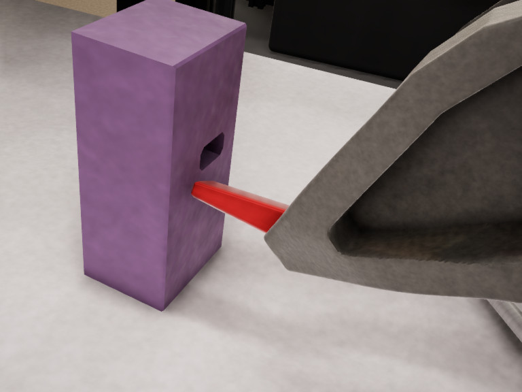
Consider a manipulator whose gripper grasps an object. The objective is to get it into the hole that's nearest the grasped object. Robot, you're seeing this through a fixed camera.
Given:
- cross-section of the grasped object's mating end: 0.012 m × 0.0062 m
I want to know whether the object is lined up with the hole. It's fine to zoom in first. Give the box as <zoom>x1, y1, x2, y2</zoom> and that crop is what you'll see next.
<zoom>110, 80, 300, 270</zoom>
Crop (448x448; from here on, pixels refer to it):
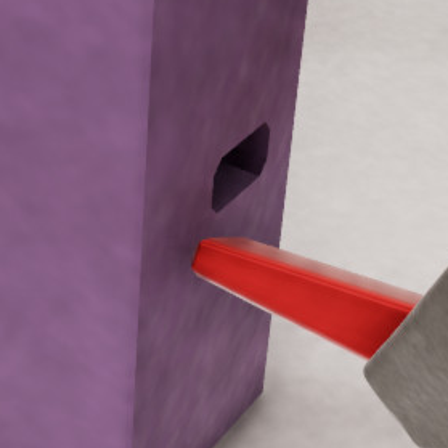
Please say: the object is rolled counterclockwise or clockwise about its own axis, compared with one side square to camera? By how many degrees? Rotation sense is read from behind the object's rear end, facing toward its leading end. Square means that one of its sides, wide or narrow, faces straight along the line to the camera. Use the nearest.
Counterclockwise, 10 degrees
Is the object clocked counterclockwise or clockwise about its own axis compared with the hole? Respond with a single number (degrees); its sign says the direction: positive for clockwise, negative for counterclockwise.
29
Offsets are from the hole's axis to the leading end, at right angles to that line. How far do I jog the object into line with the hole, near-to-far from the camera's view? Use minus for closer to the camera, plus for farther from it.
+6.7 mm
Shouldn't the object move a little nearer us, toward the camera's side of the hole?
No
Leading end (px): x=210, y=251
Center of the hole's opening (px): x=241, y=167
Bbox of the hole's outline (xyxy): [211, 124, 270, 211]
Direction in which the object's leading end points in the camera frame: [-0.88, -0.36, 0.30]
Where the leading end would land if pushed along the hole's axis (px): x=188, y=242
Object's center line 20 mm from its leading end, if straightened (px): x=362, y=312
